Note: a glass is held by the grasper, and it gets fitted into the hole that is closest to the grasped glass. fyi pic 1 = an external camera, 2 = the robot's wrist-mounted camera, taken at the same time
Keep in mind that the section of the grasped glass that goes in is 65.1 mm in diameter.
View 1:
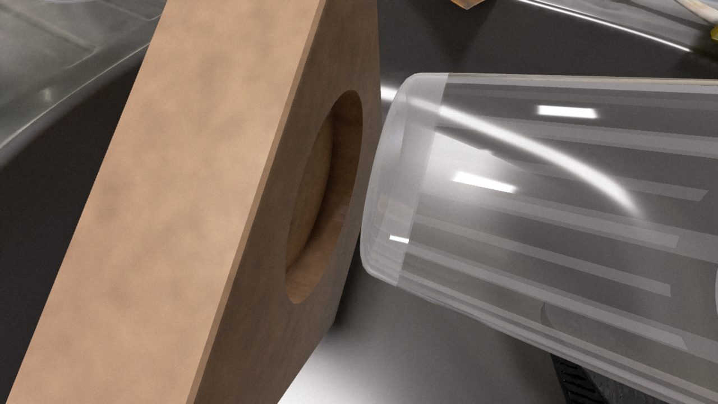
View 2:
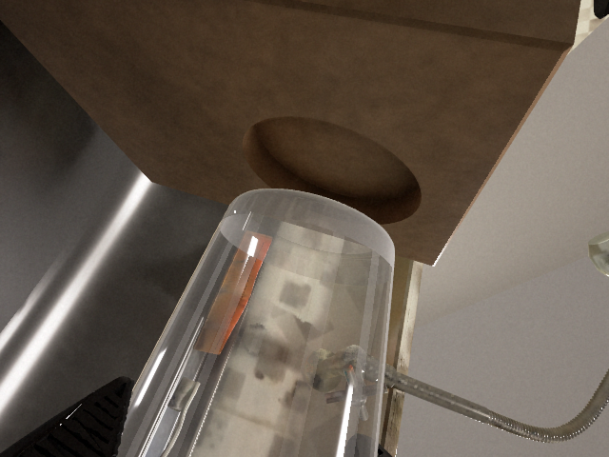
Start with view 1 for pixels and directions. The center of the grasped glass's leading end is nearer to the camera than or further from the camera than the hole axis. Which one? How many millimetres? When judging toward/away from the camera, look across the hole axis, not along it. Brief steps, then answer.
View 1: leading end at [386, 176], hole at [333, 198]
View 2: leading end at [312, 226], hole at [328, 179]
Let g be the gap along the axis, d the offset away from view 1's camera, and s the offset downward in view 1
s ≈ -11.3 mm
In view 1 it looks 14.7 mm out along the axis: 0.97 g + 0.22 d + 0.01 s = 14.7
In view 2 it looks 1.0 mm across the axis (right is positive): -0.92 d - 0.39 s = 1.0
Solving: g = 14.4 mm, d = 3.7 mm
So: Further, 3.7 mm
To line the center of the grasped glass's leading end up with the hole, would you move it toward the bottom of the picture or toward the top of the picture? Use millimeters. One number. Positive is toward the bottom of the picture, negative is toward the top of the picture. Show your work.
Leading end at [386, 176], hole at [333, 198]
Gap along the axis ≈ 14.4 mm
Pushed straight in, it lands at [344, 165]
Its miss has a component of 34.6 px toward the top of the picture
Scale that way ≈ 3.06 px/mm
Offset = 34.6 / 3.06 = 11.3 mm
So: 11.3
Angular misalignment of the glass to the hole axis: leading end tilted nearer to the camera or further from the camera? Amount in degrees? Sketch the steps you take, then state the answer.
If it were straight, the glass would be seen about 86° from end-on
It's seen about 82° from end-on
Its back end leans 86 - 82 = 4° nearer to the camera, so its leading end points further from the camera
So: Further, 4°
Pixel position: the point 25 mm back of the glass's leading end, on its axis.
[464, 194]
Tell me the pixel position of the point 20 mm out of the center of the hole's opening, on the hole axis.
[393, 215]
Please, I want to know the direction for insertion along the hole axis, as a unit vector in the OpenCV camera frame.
[-0.96, -0.26, 0.13]
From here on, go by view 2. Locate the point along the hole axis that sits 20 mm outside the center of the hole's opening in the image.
[309, 228]
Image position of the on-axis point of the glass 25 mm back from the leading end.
[294, 289]
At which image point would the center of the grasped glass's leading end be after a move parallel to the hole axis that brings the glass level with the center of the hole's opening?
[325, 193]
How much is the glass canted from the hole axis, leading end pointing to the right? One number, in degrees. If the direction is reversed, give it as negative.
-4
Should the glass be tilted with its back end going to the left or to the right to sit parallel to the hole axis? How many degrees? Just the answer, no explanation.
Left, 4°
